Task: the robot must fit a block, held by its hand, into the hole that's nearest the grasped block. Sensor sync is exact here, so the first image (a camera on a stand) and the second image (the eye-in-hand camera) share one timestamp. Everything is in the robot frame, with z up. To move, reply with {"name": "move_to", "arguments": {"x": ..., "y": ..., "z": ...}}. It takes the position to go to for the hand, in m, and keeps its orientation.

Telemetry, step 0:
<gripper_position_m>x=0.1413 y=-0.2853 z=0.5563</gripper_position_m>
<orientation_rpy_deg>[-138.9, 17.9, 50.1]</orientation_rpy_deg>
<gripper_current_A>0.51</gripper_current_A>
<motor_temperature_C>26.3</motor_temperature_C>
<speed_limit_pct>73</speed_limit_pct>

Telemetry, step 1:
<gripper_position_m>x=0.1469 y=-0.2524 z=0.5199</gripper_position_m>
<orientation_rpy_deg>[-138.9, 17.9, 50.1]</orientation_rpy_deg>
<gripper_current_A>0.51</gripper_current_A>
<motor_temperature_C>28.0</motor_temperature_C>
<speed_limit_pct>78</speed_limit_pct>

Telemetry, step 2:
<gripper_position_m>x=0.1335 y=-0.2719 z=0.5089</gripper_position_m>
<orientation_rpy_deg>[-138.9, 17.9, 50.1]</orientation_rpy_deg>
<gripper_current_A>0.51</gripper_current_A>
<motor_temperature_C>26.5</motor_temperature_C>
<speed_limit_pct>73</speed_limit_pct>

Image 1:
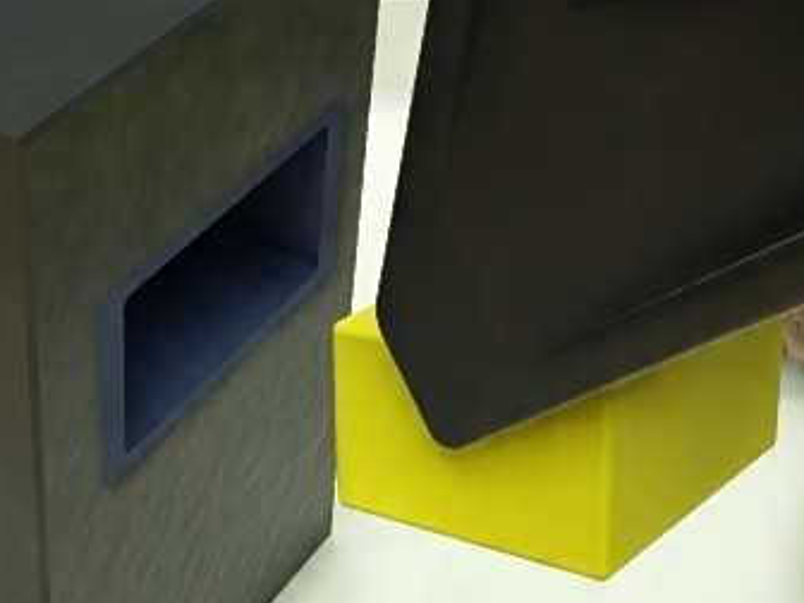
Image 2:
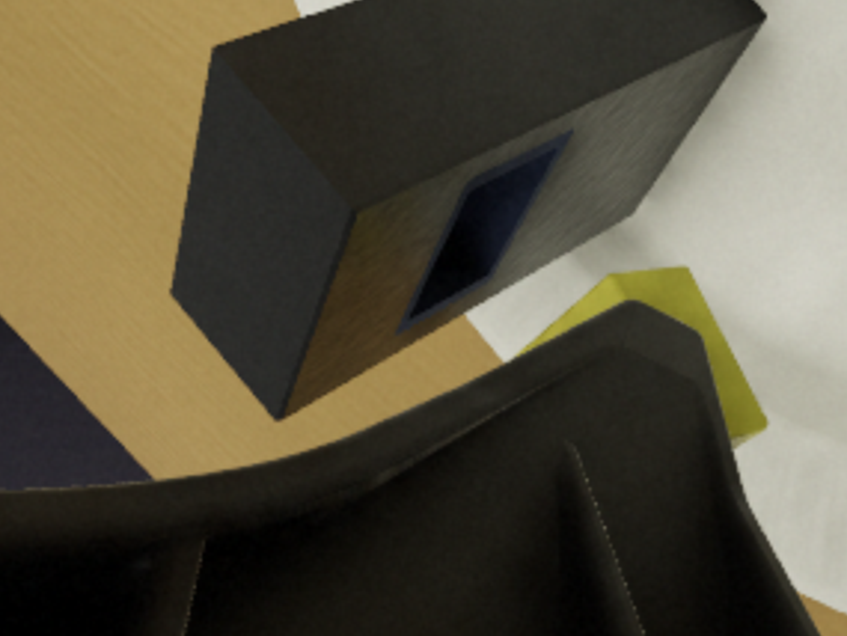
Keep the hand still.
{"name": "move_to", "arguments": {"x": 0.1335, "y": -0.2719, "z": 0.5089}}
